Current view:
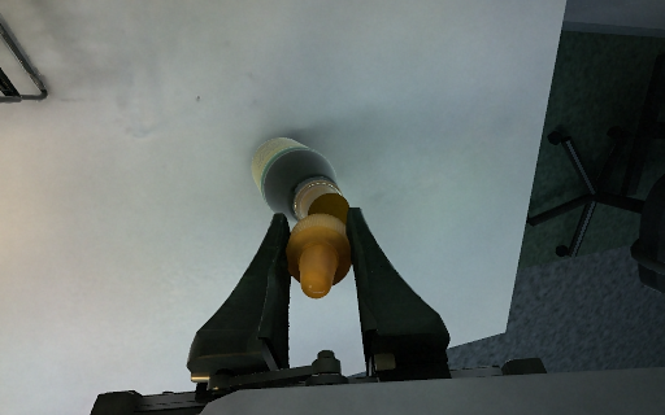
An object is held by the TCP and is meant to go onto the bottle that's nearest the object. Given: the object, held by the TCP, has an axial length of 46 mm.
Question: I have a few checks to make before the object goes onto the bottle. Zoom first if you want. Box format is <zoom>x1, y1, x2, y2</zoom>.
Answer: <zoom>220, 170, 390, 340</zoom>
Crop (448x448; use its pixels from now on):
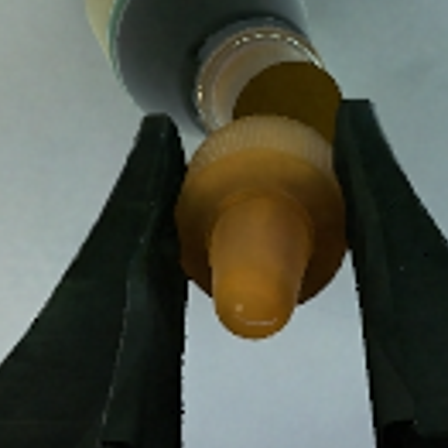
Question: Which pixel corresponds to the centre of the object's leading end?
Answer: [265, 192]
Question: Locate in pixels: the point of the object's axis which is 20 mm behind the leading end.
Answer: [261, 237]
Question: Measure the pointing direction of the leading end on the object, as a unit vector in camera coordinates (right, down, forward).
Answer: [0.00, -0.26, 0.97]
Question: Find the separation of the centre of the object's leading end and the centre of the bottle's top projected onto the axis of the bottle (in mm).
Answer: 20.1
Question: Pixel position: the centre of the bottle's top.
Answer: [289, 118]
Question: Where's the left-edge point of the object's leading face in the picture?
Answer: [183, 194]
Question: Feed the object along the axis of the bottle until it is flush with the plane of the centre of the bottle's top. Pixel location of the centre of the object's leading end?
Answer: [237, 155]
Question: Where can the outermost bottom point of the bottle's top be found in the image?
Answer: [289, 174]
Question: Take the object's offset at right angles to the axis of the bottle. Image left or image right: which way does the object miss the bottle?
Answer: Image left
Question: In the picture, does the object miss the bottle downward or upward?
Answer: It misses downward in the picture.
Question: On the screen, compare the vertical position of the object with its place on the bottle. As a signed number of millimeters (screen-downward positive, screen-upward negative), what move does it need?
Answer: -6.9 mm
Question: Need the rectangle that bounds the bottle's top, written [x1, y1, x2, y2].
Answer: [231, 60, 345, 174]
